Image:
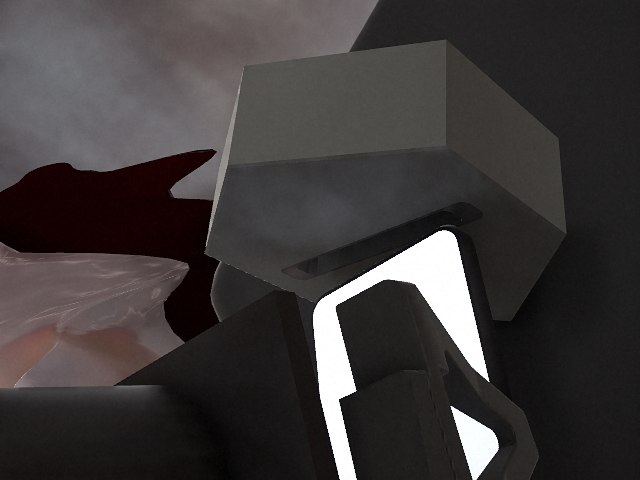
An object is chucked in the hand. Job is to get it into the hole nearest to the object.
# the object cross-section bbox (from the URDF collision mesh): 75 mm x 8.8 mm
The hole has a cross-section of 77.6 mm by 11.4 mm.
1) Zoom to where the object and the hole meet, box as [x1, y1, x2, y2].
[150, 50, 540, 440]
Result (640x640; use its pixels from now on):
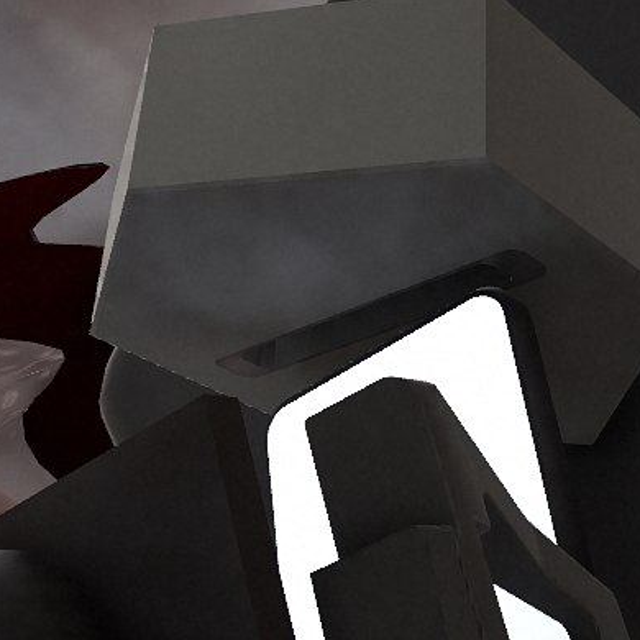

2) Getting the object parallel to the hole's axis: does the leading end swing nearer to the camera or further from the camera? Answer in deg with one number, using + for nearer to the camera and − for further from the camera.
6

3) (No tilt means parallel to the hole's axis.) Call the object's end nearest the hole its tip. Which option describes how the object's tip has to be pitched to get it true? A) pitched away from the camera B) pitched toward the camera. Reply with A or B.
B

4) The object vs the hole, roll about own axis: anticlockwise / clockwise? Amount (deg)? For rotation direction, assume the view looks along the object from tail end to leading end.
0°

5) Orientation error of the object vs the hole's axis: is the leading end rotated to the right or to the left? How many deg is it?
left, 10°

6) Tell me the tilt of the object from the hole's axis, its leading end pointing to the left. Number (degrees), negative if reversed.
10

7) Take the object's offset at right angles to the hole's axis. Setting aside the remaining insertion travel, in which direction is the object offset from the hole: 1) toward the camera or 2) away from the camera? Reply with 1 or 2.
1

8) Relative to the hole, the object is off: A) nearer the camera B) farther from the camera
A
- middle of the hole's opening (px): (365, 321)
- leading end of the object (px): (382, 350)
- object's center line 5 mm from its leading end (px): (385, 369)
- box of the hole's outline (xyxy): [235, 261, 518, 371]
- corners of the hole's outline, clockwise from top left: (235, 355), (486, 261), (518, 282), (268, 371)
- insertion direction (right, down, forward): [0.08, -0.89, 0.46]
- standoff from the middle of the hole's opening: 8 mm
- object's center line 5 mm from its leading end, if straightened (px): (382, 370)
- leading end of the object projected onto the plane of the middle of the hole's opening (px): (384, 319)
